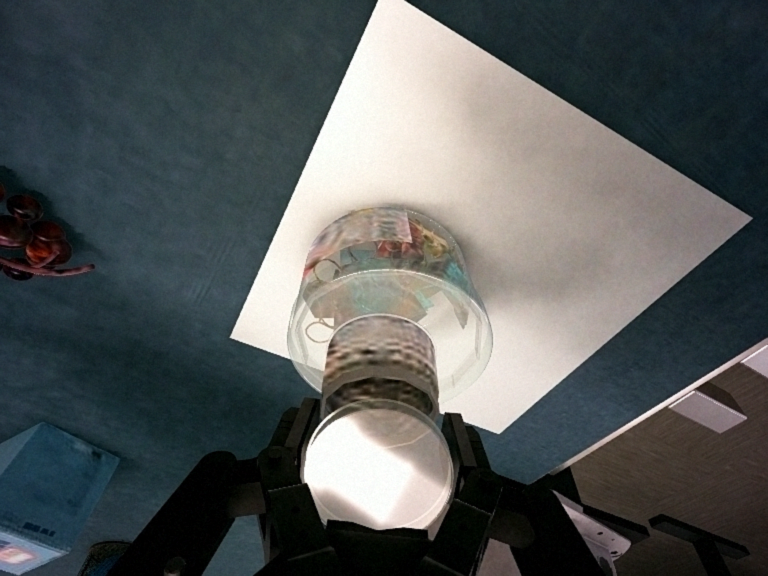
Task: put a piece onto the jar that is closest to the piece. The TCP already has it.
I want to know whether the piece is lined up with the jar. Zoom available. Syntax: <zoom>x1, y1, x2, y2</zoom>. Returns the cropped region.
<zoom>240, 316, 500, 576</zoom>
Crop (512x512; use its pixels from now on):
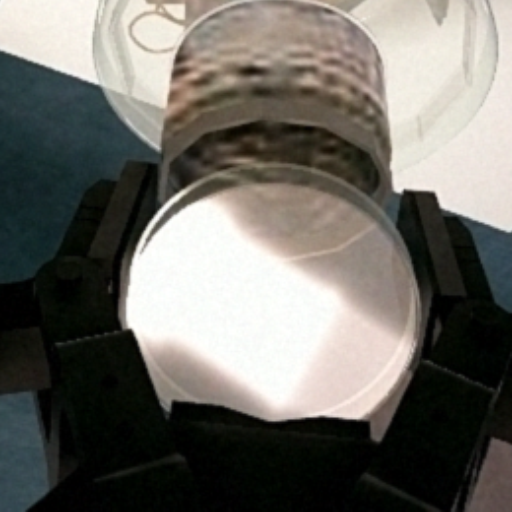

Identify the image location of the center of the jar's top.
x=274, y=194

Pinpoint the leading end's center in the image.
x=271, y=297

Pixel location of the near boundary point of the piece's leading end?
x=275, y=162

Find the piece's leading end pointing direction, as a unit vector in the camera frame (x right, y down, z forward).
[0.00, -0.19, 0.98]

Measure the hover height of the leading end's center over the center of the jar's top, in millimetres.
23.1 mm

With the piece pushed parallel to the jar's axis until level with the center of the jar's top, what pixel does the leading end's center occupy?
x=274, y=201

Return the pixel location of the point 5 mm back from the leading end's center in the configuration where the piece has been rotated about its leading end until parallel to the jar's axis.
x=271, y=320

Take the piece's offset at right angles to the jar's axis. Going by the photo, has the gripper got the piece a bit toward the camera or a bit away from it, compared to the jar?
A bit away from the camera, 2.7 mm.

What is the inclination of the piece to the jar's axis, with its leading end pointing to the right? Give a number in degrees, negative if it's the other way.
0

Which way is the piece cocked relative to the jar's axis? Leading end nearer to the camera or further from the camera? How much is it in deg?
Further, 27 degrees
